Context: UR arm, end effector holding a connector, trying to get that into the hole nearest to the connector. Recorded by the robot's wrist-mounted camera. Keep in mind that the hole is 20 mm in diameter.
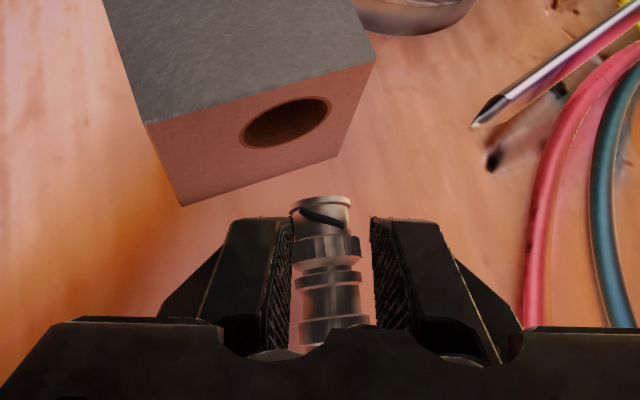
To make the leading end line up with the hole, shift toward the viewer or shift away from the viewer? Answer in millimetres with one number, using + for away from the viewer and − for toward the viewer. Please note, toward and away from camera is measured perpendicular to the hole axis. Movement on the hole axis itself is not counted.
0.7
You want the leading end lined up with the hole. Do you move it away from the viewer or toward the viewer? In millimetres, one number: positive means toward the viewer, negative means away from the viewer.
-0.7
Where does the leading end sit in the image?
(319, 204)
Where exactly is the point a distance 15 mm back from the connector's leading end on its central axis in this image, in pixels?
(327, 275)
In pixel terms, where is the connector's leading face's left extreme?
(288, 208)
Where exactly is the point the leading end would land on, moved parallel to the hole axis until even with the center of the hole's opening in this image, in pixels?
(285, 123)
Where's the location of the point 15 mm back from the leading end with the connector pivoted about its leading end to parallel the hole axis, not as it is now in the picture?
(346, 271)
